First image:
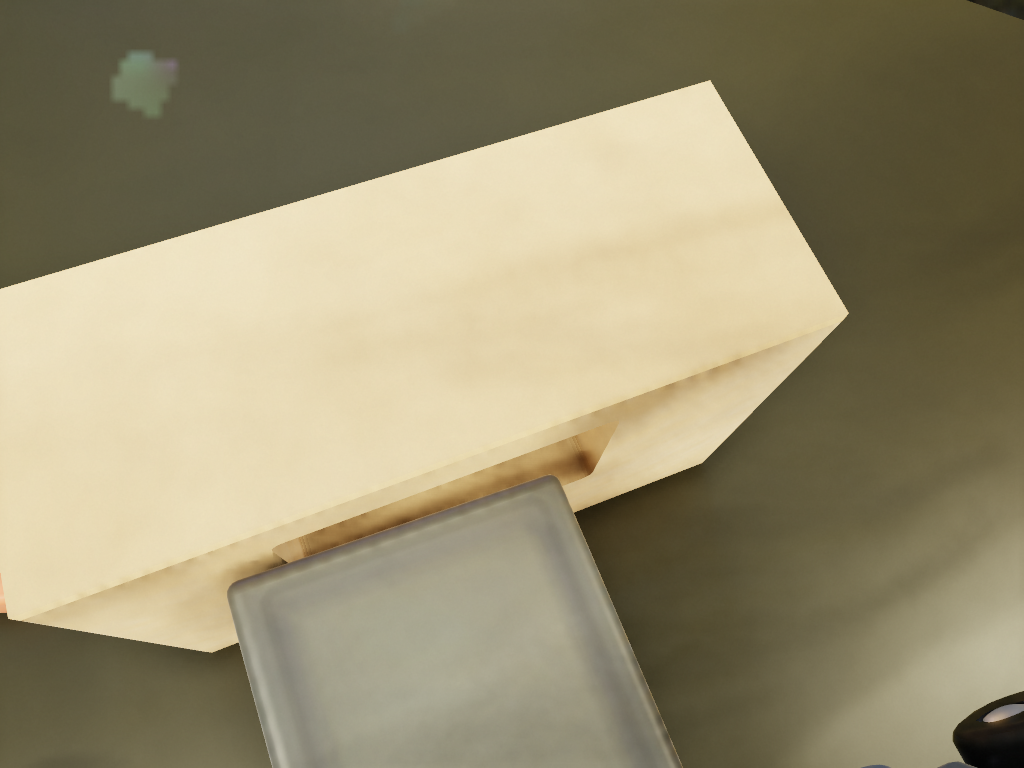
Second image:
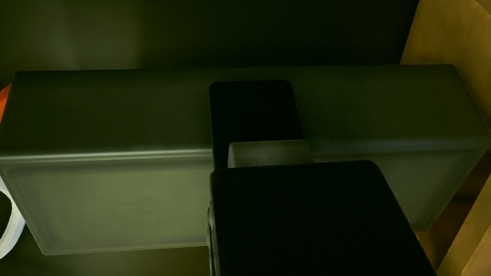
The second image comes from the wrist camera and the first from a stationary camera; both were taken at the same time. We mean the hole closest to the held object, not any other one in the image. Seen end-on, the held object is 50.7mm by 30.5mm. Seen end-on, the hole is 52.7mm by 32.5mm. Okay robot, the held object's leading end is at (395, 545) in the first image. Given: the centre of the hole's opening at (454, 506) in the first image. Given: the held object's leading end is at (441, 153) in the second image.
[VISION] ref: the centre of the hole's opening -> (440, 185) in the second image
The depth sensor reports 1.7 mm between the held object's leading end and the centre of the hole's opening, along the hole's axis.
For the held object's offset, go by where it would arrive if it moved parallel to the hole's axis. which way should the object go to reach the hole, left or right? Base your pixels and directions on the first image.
right
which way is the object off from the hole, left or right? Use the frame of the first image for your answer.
left
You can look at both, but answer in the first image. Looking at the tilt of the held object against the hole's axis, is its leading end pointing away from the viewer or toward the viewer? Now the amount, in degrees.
0°
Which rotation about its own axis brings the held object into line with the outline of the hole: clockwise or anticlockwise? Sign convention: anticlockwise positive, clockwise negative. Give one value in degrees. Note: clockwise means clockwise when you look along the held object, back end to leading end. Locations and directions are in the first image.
9
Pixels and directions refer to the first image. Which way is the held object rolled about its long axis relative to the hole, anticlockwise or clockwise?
clockwise
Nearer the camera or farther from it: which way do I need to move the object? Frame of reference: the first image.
Nearer the camera.
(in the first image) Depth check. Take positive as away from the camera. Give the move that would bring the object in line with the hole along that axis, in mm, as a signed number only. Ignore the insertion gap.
-3.8
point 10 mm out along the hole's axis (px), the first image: (476, 565)
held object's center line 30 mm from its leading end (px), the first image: (460, 733)
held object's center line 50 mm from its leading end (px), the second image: (287, 159)
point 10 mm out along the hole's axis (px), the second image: (411, 186)
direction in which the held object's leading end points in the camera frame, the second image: [0.99, -0.03, 0.12]
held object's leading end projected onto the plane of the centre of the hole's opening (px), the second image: (446, 152)
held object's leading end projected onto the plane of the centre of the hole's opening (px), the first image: (391, 535)
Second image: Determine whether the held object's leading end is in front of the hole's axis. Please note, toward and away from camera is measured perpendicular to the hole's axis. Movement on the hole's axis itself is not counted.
yes
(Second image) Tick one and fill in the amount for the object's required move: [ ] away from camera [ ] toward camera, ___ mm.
Away from camera, 5.1 mm
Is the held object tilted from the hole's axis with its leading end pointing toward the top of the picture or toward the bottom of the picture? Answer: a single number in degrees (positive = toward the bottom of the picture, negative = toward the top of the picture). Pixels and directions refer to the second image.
0
